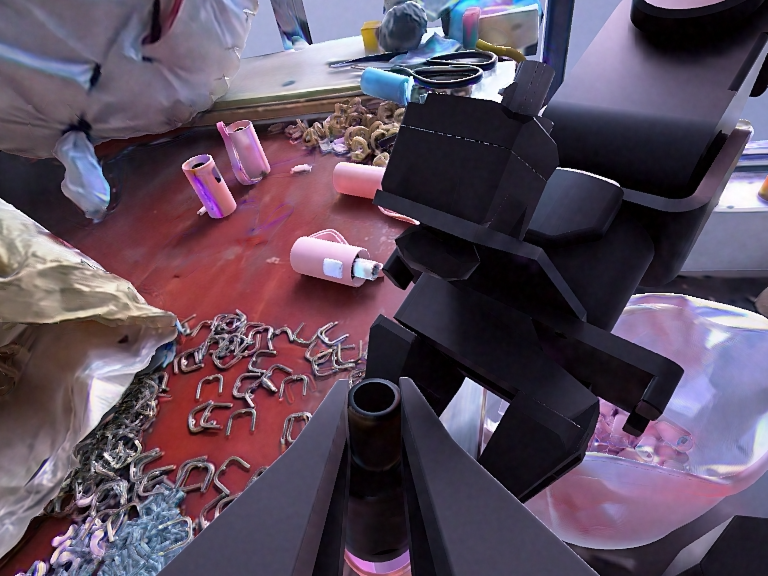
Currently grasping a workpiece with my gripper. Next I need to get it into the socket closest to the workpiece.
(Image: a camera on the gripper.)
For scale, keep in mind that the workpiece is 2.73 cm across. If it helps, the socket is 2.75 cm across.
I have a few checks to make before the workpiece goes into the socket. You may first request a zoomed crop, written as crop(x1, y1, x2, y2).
crop(220, 306, 490, 576)
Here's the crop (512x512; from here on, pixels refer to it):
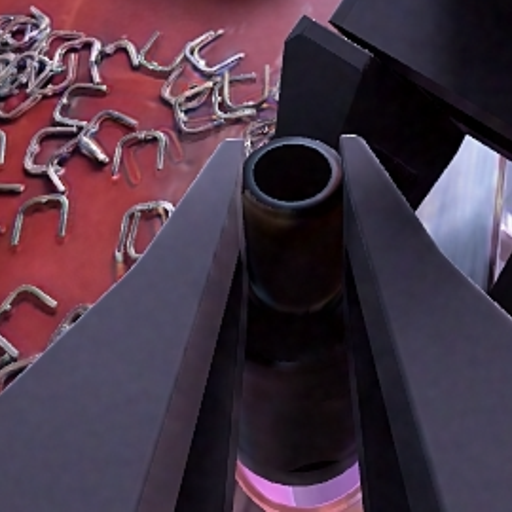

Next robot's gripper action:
Swing the workpiece's tail end 9° left and 15° down in the image, pivoting on its leading end. Then guide it straight in.
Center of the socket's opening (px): (307, 408)
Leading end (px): (299, 399)
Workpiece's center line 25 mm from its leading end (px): (296, 304)
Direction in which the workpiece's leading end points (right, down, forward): [0.01, 0.86, 0.51]
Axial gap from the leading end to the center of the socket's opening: 5.1 mm
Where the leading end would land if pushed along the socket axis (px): (305, 408)
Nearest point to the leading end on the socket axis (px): (302, 399)
